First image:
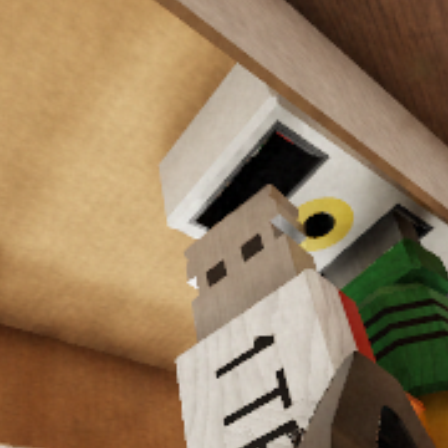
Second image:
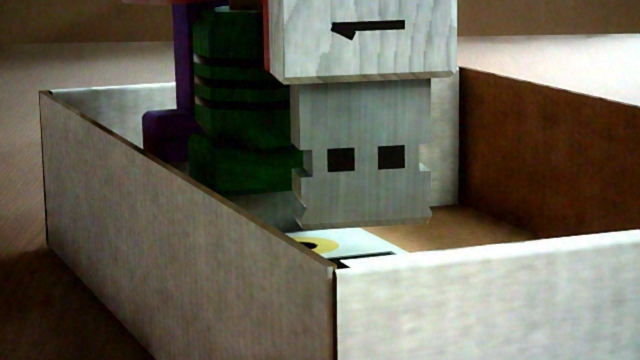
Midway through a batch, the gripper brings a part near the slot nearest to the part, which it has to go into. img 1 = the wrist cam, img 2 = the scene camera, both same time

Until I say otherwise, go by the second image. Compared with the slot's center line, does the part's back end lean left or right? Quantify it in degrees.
0°
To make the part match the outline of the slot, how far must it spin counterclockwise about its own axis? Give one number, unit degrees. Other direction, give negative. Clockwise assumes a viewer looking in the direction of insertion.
10
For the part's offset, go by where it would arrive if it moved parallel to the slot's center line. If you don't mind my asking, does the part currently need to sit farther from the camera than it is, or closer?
farther
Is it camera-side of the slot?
Yes.
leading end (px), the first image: (238, 226)
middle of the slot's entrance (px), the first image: (257, 190)
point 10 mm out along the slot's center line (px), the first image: (263, 213)
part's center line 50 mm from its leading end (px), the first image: (271, 366)
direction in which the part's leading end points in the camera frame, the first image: [-0.19, -0.83, 0.52]
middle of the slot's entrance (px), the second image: (332, 267)
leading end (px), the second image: (361, 222)
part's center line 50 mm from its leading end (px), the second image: (359, 29)
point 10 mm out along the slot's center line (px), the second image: (331, 230)
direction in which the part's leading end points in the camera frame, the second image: [0.02, 0.98, 0.19]
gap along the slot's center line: 12.3 mm
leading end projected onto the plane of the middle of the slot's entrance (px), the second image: (362, 269)
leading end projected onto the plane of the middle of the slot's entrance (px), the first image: (231, 197)
